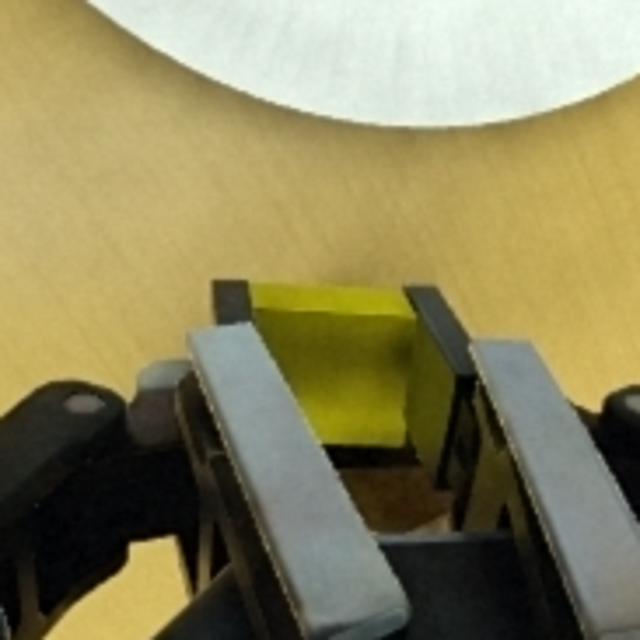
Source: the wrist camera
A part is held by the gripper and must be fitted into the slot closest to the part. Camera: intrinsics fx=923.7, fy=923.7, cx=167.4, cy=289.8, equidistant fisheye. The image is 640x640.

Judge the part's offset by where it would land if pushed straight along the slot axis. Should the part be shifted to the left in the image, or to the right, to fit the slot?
It should be shifted to the right.
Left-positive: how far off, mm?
9 mm
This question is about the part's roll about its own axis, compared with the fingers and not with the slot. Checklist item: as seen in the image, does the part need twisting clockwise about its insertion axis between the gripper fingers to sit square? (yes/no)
No
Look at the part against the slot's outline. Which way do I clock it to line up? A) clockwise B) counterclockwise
B
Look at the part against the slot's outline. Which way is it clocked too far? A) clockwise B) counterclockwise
A
